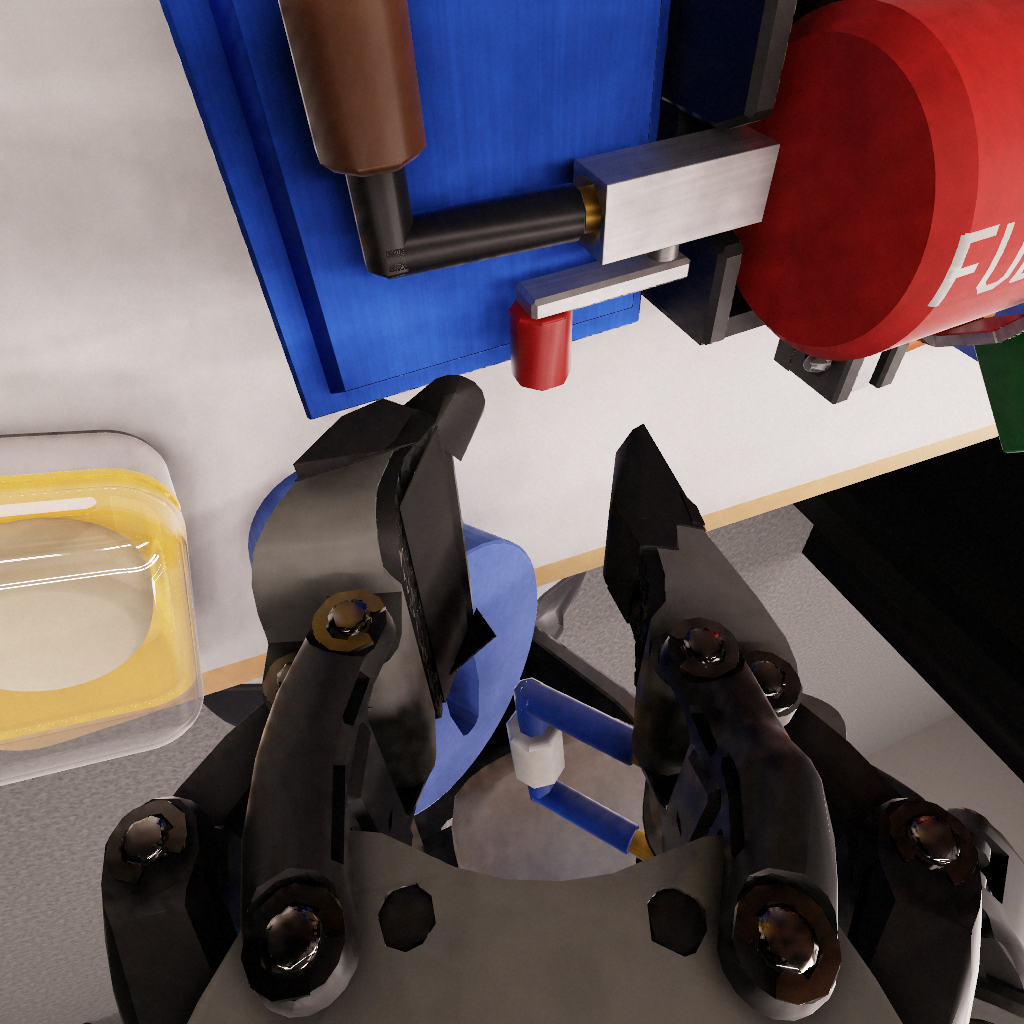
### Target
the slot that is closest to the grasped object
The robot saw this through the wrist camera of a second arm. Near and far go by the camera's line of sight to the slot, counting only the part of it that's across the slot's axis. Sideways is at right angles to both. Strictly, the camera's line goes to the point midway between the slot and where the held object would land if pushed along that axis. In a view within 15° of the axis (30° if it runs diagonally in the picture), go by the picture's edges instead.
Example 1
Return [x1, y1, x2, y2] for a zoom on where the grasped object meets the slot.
[320, 560, 670, 910]
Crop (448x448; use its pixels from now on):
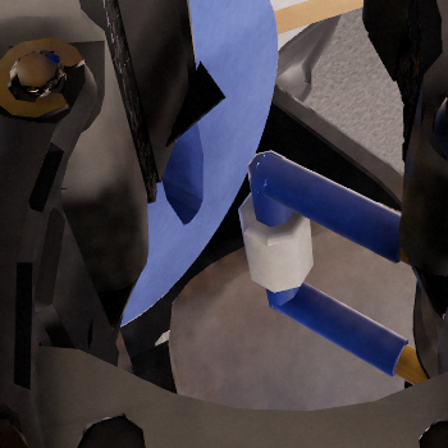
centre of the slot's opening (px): [180, 153]
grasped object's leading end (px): [249, 223]
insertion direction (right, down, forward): [-0.83, -0.30, 0.47]
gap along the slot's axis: 36 mm
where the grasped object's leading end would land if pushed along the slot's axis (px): [151, 169]
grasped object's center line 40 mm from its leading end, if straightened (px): [377, 293]

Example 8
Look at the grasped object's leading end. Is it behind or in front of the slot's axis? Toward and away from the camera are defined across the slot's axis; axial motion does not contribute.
in front

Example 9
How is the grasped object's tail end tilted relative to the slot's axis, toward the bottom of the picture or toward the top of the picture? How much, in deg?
0°

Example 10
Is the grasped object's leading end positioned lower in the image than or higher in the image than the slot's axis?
lower

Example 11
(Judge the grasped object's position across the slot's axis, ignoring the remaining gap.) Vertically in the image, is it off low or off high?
Low

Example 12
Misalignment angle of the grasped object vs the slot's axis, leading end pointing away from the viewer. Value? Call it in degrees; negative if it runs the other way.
0
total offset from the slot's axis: 15 mm
